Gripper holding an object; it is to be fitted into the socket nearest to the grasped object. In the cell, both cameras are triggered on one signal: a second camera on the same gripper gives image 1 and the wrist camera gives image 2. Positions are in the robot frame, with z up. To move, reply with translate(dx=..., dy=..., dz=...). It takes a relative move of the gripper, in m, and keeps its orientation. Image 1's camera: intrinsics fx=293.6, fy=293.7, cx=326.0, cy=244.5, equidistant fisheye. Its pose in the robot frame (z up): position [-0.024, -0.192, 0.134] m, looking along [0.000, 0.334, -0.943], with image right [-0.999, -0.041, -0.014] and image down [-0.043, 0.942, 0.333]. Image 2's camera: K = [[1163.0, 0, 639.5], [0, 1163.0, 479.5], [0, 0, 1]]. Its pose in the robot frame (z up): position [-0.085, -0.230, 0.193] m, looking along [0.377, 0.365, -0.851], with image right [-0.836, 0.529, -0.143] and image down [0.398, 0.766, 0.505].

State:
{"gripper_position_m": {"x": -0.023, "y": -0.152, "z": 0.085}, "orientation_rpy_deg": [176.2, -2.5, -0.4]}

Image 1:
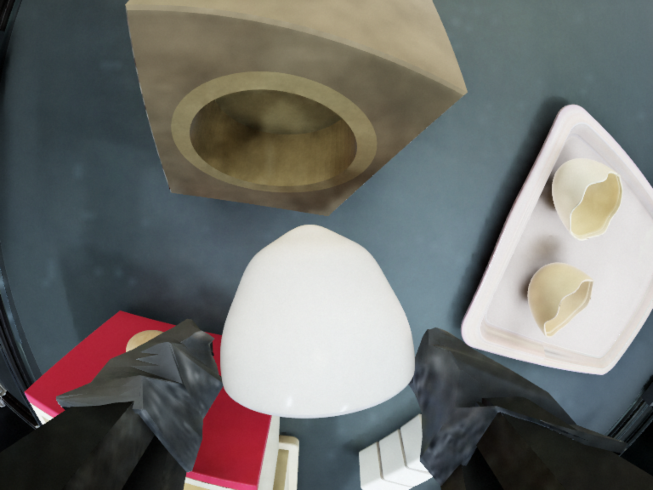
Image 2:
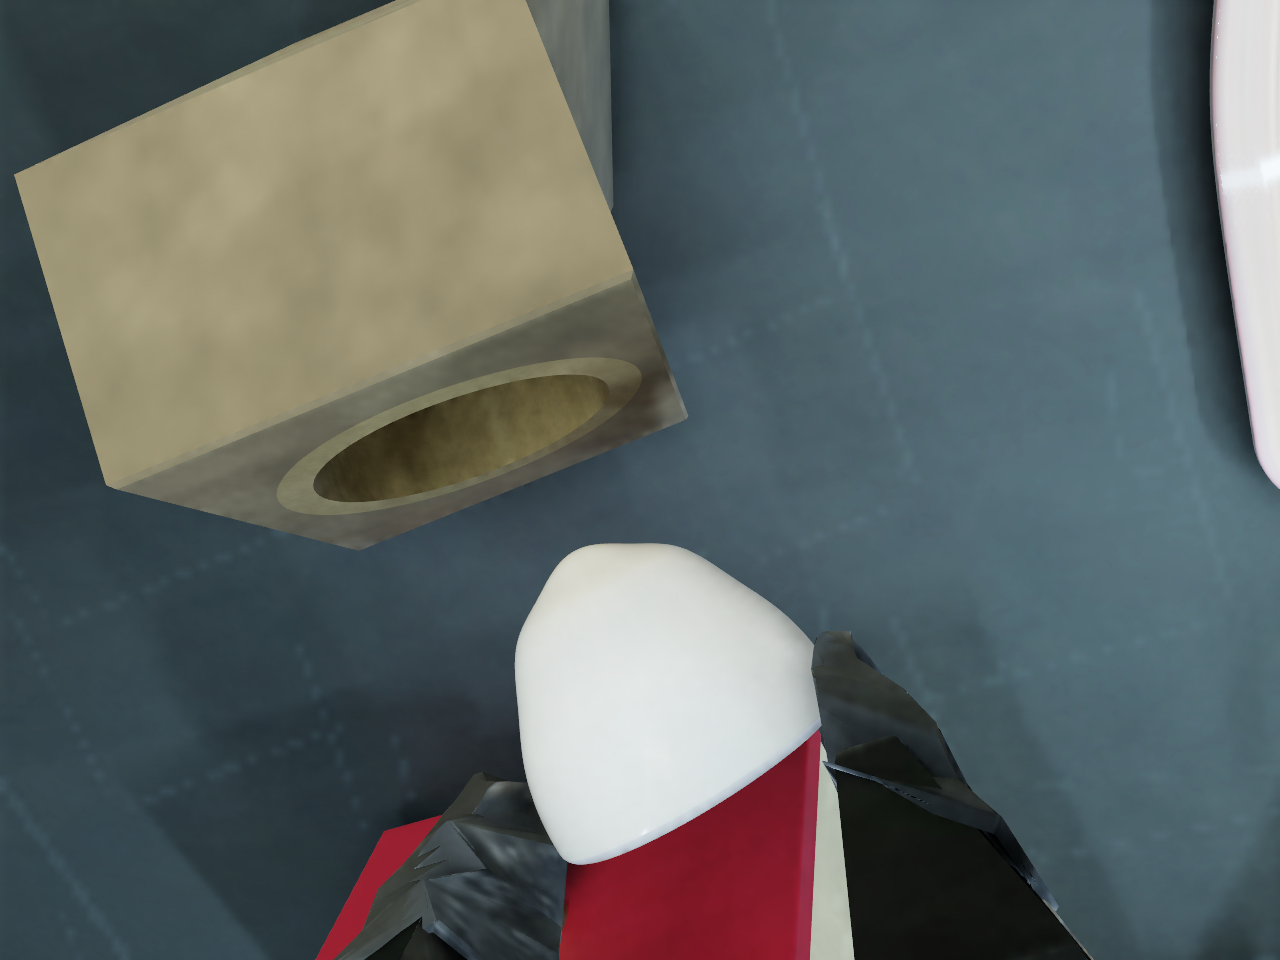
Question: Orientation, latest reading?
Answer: [176.2, -2.5, -0.4]

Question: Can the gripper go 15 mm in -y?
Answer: translate(dx=0.000, dy=-0.015, dz=0.000)

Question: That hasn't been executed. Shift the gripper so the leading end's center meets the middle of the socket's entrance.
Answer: translate(dx=0.010, dy=-0.015, dz=-0.012)
